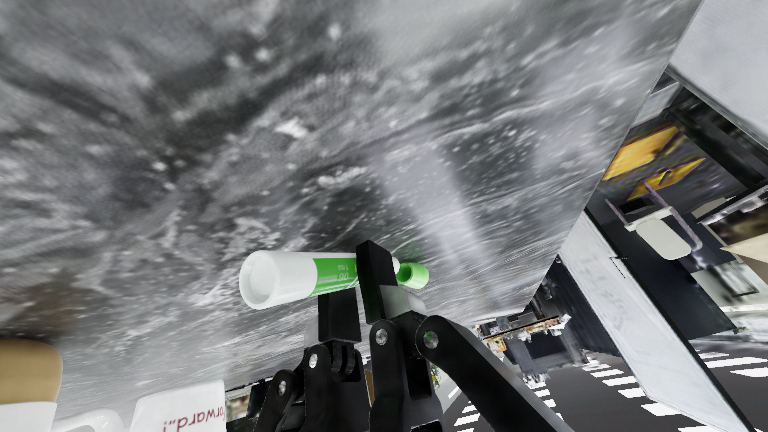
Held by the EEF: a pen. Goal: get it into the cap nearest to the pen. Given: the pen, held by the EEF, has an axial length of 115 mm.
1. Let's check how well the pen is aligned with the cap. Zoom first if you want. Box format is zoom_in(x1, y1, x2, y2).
zoom_in(340, 210, 440, 310)
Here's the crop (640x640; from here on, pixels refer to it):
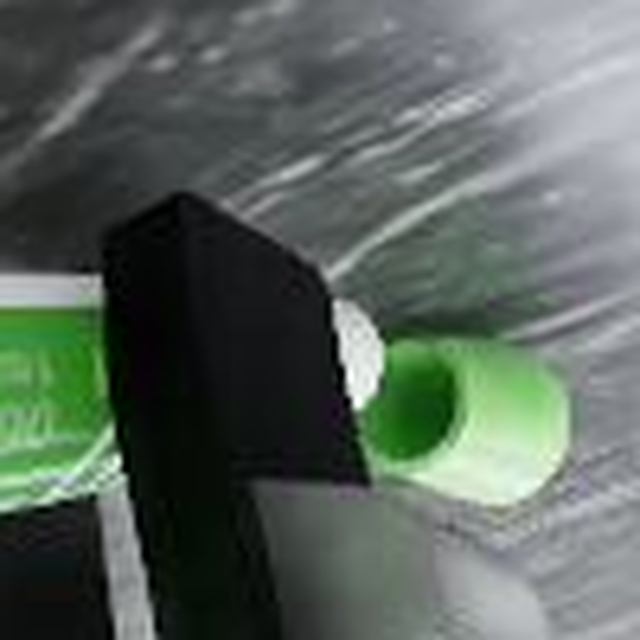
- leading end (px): x=375, y=360
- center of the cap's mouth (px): x=405, y=400
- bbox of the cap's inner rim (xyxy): [354, 341, 457, 461]
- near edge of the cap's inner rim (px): x=456, y=414
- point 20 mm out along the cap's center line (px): x=307, y=377
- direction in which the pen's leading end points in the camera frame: [0.43, 0.13, 0.89]
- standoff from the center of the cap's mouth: 1 mm
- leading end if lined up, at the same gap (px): x=399, y=399
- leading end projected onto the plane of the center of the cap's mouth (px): x=381, y=362
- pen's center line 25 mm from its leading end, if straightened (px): x=247, y=325

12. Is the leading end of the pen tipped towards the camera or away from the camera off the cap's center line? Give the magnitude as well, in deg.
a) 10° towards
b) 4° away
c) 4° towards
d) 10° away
d

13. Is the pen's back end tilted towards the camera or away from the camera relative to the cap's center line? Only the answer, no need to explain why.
towards

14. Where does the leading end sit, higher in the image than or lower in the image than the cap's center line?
higher

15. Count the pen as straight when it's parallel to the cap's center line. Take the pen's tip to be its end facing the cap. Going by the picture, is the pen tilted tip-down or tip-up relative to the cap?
tip-up

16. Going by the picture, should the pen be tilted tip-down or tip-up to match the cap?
tip-down

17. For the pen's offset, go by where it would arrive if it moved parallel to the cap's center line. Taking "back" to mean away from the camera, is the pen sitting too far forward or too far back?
too far back

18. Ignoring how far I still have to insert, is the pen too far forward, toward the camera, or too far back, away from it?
It's too far back.
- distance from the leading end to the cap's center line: 5 mm
